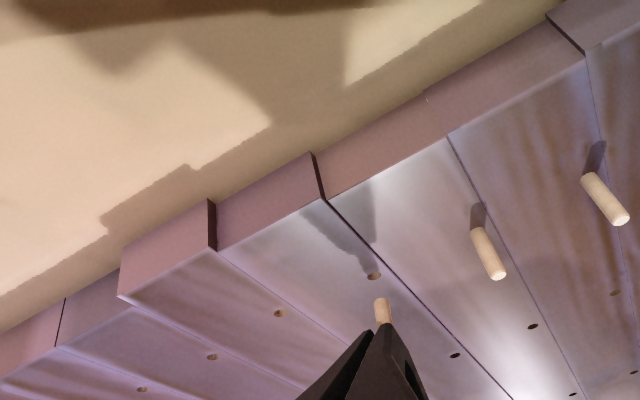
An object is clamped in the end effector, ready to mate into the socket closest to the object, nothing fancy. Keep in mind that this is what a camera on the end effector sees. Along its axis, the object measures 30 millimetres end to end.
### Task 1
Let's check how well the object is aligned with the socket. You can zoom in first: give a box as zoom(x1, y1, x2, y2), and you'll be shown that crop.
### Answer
zoom(330, 260, 430, 360)
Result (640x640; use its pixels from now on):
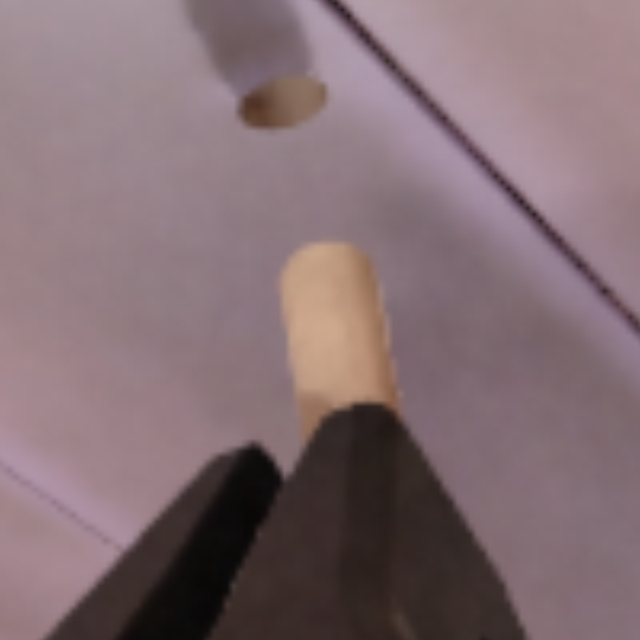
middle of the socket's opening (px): (283, 103)
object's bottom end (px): (326, 267)
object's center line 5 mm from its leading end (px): (337, 336)
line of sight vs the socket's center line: 57°
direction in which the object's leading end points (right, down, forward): [-0.03, -0.62, 0.79]
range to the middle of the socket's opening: 18.9 cm
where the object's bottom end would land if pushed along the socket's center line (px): (287, 136)

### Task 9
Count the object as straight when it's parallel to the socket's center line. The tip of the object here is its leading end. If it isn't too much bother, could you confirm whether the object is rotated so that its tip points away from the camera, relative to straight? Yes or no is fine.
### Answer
Yes

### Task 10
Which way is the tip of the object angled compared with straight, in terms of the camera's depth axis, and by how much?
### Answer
Away from the camera, 10°

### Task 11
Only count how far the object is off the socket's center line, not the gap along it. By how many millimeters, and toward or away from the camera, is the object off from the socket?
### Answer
4 mm away from the camera.

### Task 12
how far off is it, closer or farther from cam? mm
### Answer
farther, 4 mm

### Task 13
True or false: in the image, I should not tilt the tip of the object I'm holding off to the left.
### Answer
False

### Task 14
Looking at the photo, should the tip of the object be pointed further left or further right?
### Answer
It should be pointed further left.
